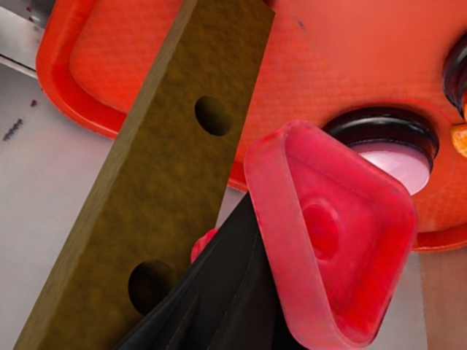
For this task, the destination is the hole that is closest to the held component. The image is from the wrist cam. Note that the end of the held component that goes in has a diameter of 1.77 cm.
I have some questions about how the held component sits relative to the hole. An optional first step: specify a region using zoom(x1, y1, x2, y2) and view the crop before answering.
zoom(60, 60, 350, 350)
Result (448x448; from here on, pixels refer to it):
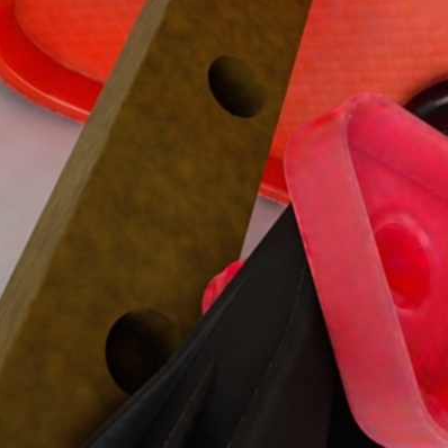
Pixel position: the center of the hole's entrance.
(146, 352)
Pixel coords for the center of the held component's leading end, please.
(231, 310)
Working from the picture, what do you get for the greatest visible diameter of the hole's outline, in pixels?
91 px
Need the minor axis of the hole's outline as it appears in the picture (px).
79 px
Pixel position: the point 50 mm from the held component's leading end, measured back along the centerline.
(426, 258)
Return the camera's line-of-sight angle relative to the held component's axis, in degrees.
36°
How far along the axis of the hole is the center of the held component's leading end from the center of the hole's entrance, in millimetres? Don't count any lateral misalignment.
18.0 mm
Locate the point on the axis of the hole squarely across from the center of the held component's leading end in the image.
(192, 336)
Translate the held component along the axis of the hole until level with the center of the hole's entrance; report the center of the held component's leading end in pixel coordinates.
(184, 329)
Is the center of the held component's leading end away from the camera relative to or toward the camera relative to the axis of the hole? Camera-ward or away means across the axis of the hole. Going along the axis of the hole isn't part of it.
away
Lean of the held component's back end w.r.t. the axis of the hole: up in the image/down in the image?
down
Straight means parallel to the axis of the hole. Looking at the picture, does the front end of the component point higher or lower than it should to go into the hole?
higher
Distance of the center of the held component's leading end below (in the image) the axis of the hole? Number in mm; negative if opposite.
-1.8
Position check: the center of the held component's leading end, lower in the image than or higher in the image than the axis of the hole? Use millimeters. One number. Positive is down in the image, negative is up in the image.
-1.8
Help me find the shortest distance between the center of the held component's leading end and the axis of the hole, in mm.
10.8 mm
